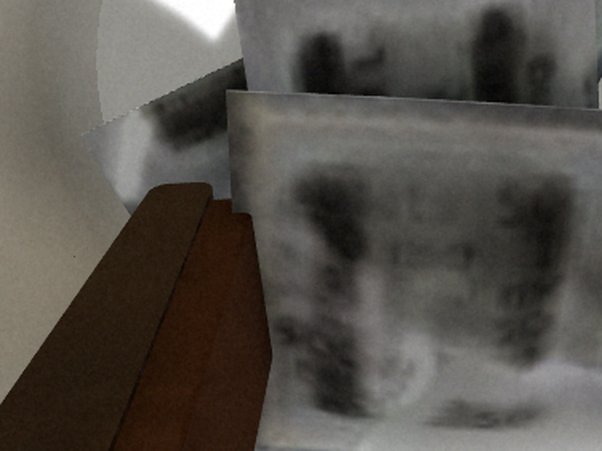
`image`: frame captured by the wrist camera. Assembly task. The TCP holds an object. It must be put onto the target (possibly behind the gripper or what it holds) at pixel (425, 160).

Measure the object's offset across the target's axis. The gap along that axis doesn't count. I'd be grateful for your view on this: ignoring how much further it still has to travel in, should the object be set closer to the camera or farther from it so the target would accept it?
closer

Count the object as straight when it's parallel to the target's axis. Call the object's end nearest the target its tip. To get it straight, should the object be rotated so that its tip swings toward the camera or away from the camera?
Away from the camera

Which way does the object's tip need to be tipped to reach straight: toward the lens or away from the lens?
Away from the lens, by 7.9°.
